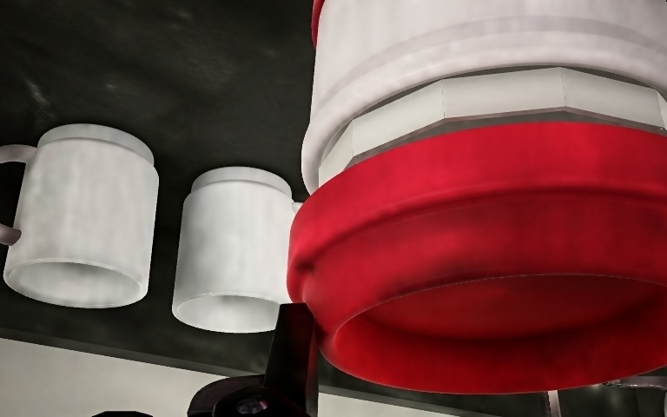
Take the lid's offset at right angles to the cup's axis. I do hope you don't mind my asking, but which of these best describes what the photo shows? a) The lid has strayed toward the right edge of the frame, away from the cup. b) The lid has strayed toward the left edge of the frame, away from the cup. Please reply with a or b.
b
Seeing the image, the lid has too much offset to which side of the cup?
The left
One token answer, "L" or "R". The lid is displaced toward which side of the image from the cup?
L
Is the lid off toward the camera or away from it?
toward
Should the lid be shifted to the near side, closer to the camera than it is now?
No
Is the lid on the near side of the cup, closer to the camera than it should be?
Yes
